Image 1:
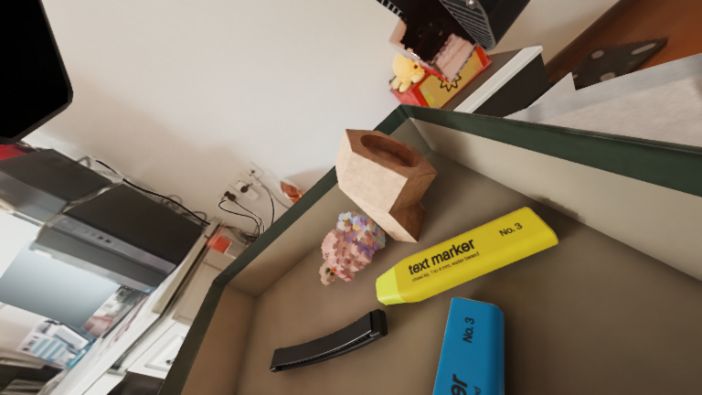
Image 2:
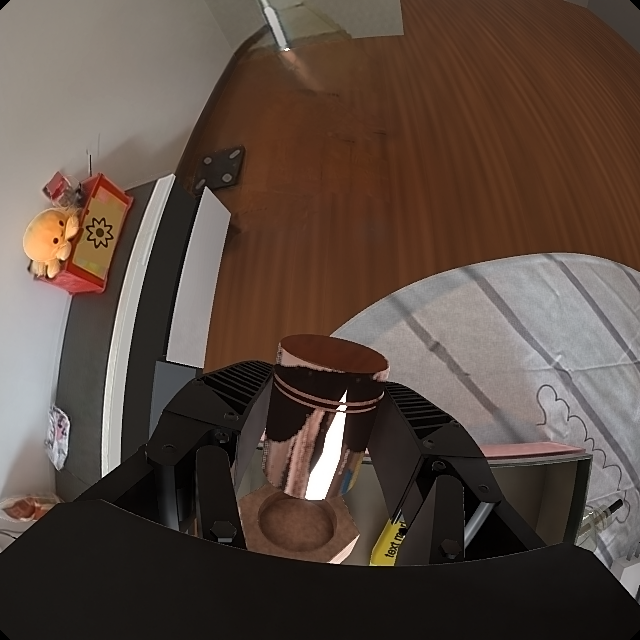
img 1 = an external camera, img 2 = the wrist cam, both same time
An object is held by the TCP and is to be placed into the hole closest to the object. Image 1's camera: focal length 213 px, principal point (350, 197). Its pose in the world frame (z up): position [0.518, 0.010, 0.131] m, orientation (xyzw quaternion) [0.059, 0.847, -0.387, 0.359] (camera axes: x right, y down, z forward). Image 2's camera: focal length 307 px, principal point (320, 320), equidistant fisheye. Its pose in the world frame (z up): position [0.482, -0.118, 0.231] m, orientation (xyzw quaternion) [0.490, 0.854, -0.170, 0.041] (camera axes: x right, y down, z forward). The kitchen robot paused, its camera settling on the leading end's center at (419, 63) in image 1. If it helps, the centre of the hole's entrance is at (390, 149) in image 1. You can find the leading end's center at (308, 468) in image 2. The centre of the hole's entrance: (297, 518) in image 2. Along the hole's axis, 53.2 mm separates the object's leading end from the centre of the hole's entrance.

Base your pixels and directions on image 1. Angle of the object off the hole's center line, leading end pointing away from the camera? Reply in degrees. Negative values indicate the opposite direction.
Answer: -3

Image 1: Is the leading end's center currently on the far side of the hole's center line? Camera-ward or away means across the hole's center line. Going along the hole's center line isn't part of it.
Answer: No

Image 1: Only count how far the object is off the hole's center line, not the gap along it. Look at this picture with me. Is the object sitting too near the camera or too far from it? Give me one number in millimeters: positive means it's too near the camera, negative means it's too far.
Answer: +4 mm

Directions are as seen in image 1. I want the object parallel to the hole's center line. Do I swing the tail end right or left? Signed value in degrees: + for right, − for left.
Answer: -8
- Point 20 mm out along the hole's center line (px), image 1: (402, 122)
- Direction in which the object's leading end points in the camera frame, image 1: [-0.46, 0.72, 0.52]
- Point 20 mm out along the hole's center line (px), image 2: (301, 499)
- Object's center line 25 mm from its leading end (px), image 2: (319, 422)
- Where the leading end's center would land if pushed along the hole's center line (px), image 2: (296, 528)
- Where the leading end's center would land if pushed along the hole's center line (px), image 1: (381, 148)
